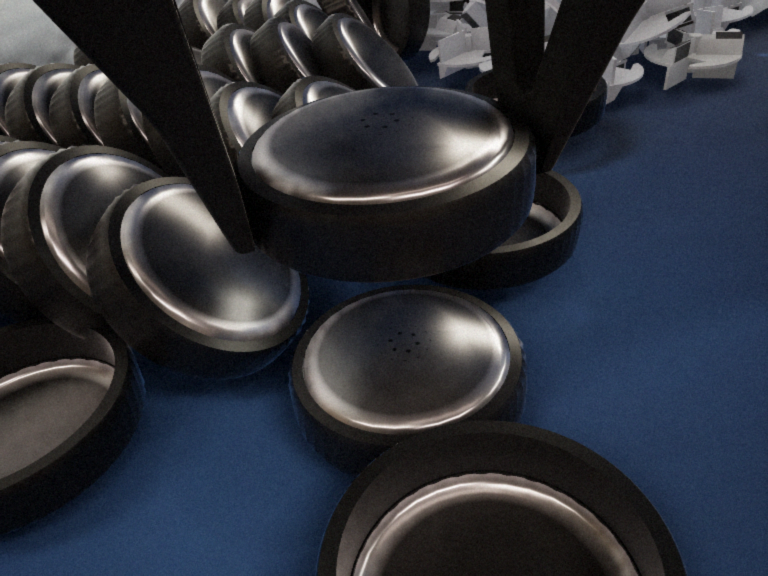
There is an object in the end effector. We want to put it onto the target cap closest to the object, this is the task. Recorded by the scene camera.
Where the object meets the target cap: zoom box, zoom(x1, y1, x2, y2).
zoom(180, 30, 620, 470)
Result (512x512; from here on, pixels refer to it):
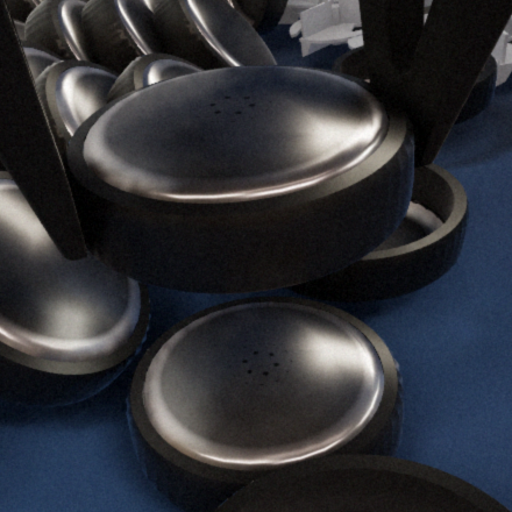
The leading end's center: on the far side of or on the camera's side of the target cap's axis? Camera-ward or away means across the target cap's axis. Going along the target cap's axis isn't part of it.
Far side
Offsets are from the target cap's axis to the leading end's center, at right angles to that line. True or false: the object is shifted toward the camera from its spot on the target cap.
False
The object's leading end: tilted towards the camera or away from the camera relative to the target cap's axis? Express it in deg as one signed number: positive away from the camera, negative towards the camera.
1
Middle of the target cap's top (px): x=260, y=362
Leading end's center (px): x=241, y=195
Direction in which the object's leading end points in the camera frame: [0.09, 0.78, 0.61]
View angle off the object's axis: 60°
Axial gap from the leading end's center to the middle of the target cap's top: 38 mm
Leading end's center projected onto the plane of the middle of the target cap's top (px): x=258, y=356
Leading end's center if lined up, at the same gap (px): x=243, y=200
